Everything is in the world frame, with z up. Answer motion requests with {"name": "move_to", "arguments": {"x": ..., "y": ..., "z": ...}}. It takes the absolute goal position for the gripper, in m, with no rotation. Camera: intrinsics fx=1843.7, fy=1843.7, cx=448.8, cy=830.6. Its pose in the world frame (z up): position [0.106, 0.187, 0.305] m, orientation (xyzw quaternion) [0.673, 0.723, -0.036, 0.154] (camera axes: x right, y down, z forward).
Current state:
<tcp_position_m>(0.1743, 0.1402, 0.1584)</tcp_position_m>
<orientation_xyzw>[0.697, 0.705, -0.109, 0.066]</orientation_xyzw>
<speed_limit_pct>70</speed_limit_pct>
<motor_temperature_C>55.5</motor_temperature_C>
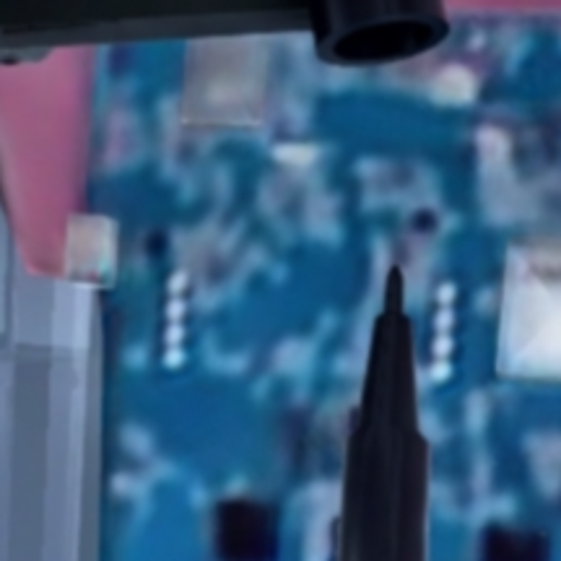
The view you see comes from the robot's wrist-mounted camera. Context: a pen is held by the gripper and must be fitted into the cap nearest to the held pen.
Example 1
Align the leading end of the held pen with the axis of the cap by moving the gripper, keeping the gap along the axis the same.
{"name": "move_to", "arguments": {"x": 0.1731, "y": 0.1442, "z": 0.1662}}

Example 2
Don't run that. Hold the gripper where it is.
{"name": "move_to", "arguments": {"x": 0.1743, "y": 0.1402, "z": 0.1584}}

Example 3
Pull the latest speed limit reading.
70%
